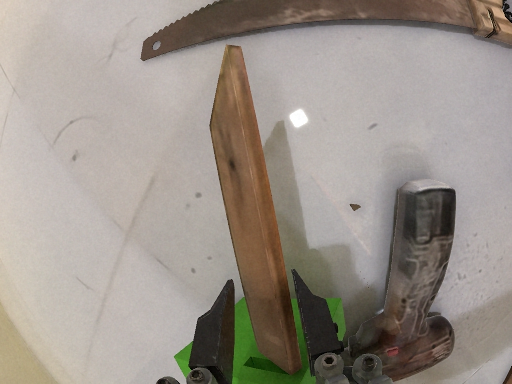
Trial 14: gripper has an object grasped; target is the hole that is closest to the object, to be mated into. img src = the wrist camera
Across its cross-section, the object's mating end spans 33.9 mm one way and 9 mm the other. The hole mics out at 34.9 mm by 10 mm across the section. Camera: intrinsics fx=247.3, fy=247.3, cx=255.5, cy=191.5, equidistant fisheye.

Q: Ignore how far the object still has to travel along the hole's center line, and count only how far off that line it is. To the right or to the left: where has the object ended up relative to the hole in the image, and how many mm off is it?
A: To the right, 7 mm

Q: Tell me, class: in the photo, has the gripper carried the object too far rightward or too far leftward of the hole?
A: It has carried it too far rightward.

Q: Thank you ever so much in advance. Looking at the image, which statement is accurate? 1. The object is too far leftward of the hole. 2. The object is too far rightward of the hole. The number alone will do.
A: 2

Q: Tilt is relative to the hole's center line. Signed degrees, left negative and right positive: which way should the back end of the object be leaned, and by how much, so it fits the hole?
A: -4°

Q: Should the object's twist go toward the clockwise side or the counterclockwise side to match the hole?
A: counterclockwise

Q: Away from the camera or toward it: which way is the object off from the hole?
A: toward
